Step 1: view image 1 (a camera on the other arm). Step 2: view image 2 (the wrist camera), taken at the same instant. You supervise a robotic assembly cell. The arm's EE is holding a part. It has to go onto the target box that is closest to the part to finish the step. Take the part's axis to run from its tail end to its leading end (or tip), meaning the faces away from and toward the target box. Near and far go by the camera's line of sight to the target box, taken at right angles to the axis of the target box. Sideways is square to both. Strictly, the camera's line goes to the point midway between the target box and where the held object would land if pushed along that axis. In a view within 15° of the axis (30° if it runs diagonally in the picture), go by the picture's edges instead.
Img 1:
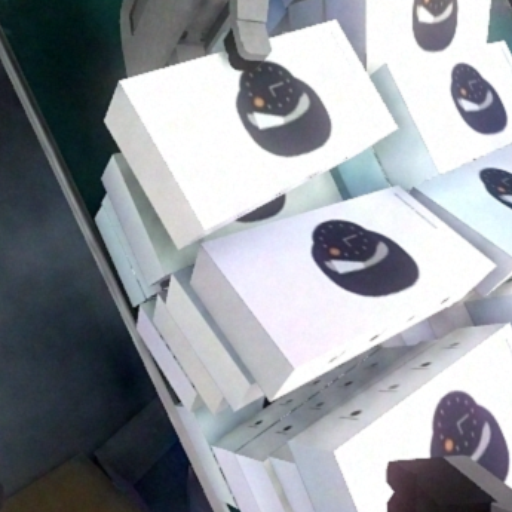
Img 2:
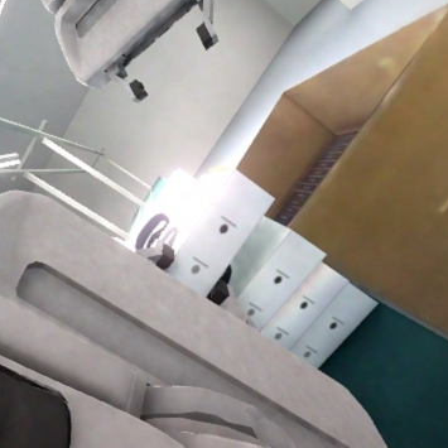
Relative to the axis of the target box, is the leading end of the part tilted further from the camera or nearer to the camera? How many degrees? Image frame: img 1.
0.8° further

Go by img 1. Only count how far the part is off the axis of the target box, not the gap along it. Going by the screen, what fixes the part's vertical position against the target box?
Bring it lower

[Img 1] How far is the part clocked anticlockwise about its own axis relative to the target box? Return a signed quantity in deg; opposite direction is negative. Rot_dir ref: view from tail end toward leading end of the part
7.1

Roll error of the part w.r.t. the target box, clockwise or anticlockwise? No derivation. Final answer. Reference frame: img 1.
Anticlockwise

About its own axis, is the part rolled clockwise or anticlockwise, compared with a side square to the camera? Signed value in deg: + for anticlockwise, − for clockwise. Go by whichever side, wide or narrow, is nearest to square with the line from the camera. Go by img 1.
-16.3
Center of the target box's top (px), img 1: (243, 182)
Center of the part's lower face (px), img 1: (248, 139)
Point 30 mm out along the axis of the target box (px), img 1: (268, 161)
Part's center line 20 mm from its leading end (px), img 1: (266, 122)
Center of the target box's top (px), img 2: (210, 289)
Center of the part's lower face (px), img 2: (191, 278)
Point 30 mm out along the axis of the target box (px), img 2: (183, 272)
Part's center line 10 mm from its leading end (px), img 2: (181, 272)
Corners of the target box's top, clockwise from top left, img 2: (248, 208), (291, 229), (162, 389), (160, 326)
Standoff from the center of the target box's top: 27.8 mm
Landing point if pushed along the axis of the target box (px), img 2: (218, 294)
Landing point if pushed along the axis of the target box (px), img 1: (227, 160)
